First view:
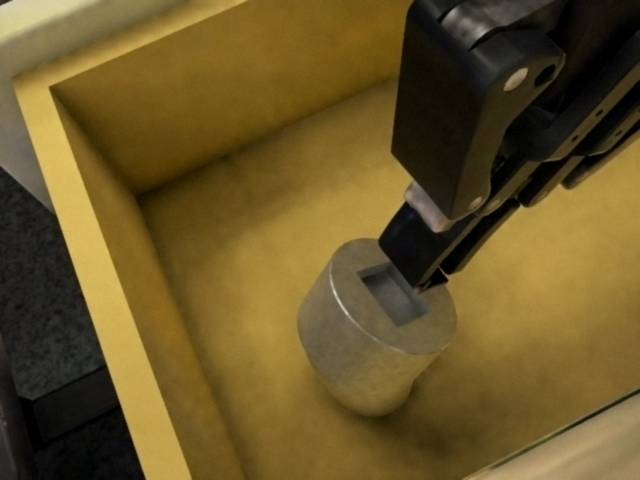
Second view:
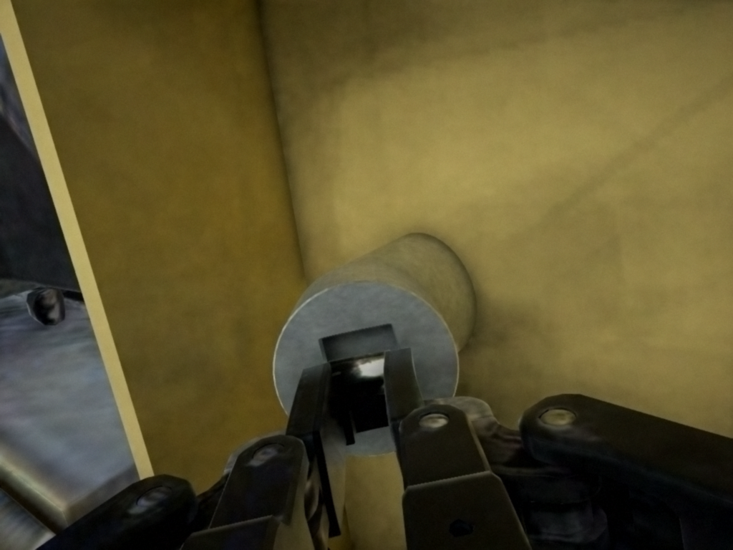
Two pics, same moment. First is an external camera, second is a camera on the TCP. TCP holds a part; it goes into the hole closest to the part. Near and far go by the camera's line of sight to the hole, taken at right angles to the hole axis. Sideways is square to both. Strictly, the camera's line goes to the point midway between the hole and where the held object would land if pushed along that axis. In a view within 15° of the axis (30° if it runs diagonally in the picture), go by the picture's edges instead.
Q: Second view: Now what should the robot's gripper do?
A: It's lined up and straight, so guide it straight in.
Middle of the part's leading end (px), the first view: (415, 267)
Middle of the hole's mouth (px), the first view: (395, 291)
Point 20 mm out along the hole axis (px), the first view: (423, 258)
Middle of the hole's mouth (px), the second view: (366, 372)
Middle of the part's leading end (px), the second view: (368, 391)
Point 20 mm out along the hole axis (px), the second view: (366, 402)
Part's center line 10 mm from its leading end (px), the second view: (367, 407)
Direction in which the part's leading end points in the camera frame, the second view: [0.02, -0.18, 0.98]
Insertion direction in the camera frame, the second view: [0.00, -0.19, 0.98]
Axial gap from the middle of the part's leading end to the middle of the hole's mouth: 14 mm
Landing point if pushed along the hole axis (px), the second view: (368, 371)
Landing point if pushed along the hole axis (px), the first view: (396, 291)
